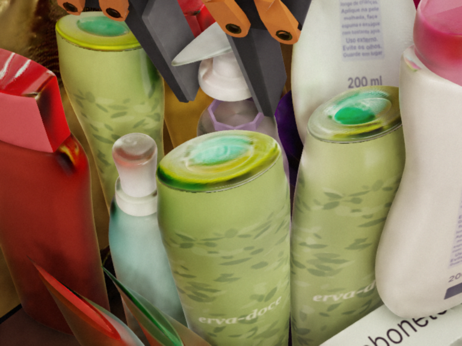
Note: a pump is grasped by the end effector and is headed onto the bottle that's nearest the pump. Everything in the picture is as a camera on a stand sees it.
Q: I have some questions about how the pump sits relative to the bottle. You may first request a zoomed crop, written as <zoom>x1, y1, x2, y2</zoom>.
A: <zoom>160, 30, 290, 160</zoom>
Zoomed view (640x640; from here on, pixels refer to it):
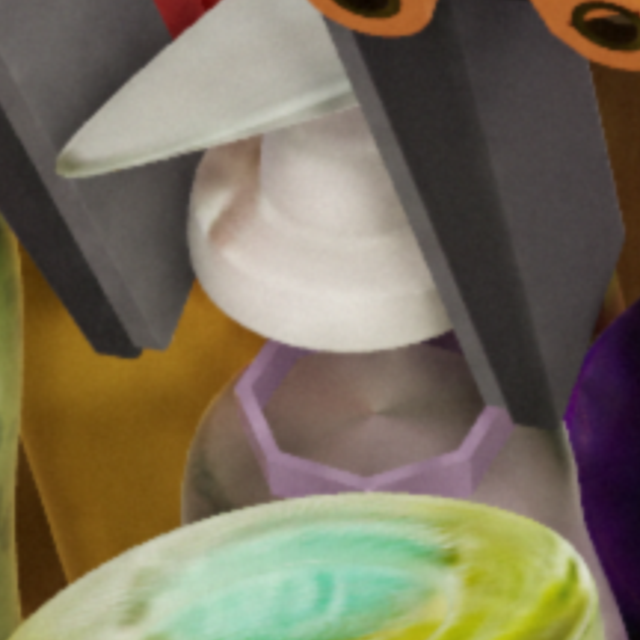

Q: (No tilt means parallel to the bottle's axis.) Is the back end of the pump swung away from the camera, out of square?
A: Yes

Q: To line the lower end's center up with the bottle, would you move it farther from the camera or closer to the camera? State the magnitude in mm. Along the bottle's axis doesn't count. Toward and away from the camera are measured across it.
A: closer, 1.7 mm

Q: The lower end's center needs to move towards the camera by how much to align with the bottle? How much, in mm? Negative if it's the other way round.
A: 1.7
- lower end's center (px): [359, 243]
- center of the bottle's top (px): [374, 387]
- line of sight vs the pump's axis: 49°
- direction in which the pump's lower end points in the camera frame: [0.07, 0.67, 0.74]
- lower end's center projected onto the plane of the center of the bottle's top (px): [374, 374]
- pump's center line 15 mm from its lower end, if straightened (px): [345, 119]
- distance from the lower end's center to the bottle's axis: 1.7 mm
